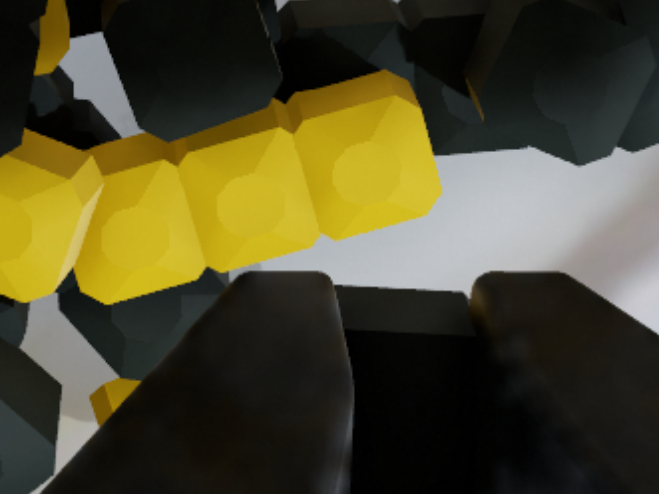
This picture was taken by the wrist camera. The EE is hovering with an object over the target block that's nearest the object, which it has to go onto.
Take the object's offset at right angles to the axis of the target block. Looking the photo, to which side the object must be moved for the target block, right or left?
Left
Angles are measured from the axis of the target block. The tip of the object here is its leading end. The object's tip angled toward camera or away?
away
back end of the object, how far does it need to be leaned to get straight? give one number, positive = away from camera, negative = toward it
+4.5°
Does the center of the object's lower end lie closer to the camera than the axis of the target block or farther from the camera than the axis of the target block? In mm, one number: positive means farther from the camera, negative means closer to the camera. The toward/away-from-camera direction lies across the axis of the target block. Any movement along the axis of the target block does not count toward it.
-0.5
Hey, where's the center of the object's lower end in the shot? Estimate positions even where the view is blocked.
(390, 377)
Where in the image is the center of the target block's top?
(253, 206)
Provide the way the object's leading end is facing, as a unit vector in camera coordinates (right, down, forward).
[-0.04, -0.21, 0.98]
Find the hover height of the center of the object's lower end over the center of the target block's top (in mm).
28.4
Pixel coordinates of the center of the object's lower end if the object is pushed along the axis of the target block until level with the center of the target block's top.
(326, 177)
